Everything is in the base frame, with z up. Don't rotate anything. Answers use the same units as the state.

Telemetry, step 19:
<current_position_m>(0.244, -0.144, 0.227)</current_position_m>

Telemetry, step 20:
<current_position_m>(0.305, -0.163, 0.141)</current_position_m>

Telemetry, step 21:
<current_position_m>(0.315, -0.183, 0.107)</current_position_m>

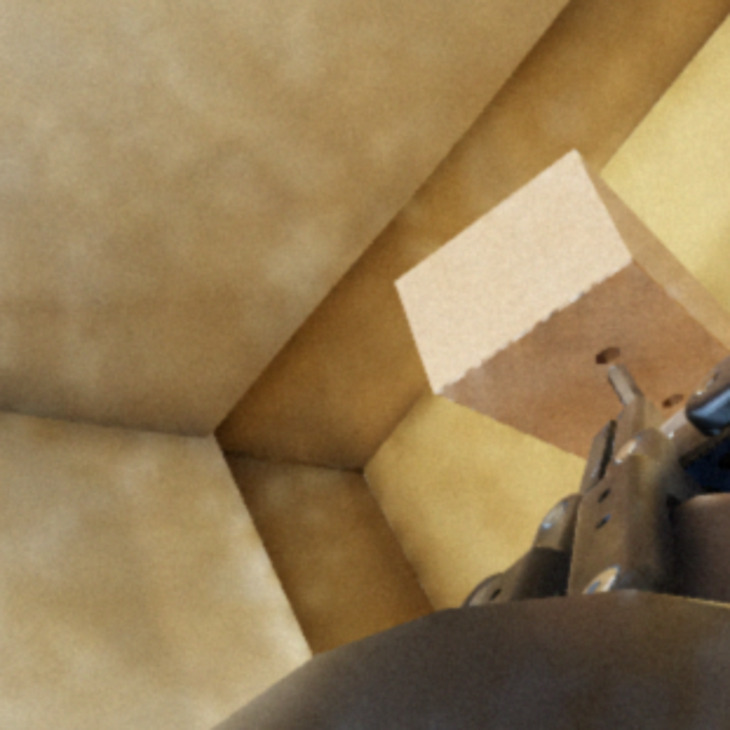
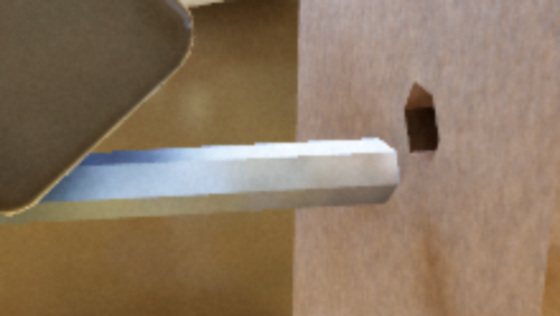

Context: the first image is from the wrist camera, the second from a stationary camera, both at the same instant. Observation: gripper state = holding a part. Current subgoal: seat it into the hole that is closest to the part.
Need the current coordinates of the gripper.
(0.315, -0.183, 0.107)
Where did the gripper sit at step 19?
(0.244, -0.144, 0.227)
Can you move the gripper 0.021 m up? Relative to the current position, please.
(0.000, 0.000, 0.021)
